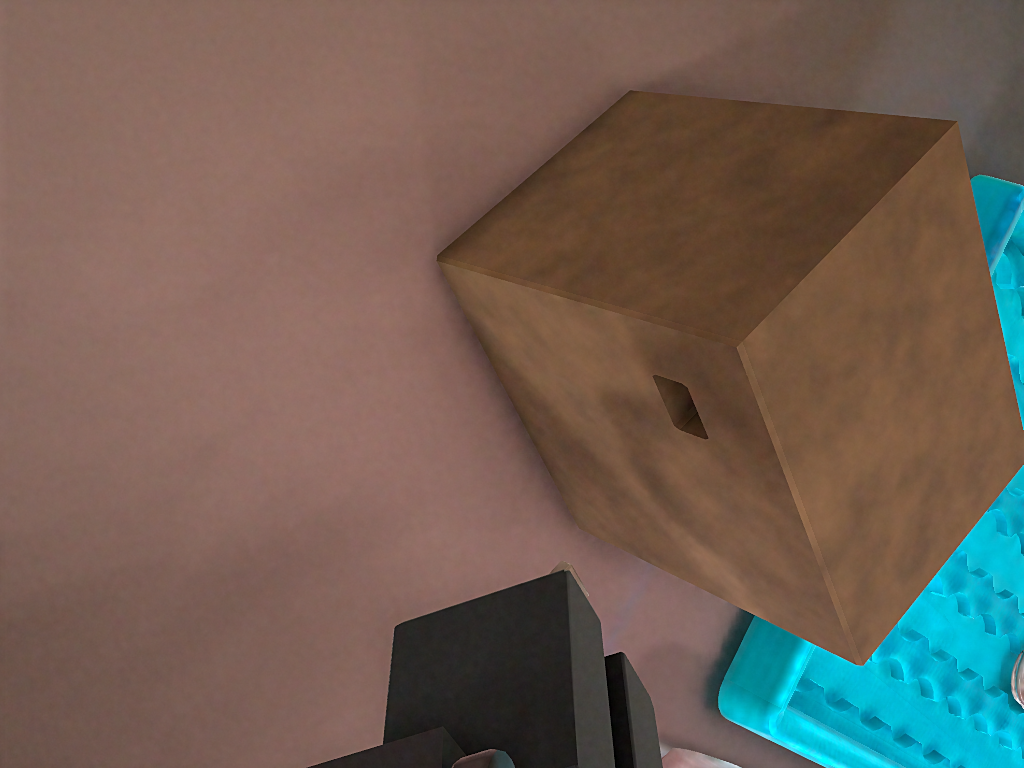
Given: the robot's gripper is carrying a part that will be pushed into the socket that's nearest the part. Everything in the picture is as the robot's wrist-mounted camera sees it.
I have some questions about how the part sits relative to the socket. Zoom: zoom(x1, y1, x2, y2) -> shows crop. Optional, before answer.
zoom(530, 350, 850, 670)
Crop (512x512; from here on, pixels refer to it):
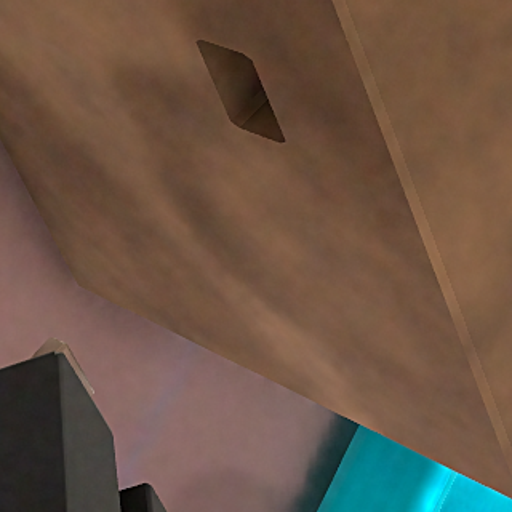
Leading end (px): (73, 363)
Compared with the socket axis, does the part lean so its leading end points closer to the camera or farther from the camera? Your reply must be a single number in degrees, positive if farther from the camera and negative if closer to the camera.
1
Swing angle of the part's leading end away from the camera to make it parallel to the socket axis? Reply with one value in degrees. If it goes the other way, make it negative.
-1
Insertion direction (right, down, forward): [0.68, -0.64, 0.36]
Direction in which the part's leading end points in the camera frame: [0.66, -0.64, 0.38]
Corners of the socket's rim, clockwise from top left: (193, 37), (250, 55), (287, 146), (232, 125)
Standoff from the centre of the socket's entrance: 1.89 cm
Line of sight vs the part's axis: 72°
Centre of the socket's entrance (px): (240, 91)
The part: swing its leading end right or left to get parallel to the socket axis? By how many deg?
Right, 1°
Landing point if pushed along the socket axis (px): (290, 135)
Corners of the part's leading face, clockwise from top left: (49, 333), (67, 342), (97, 393), (79, 384)
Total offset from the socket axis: 0.38 cm
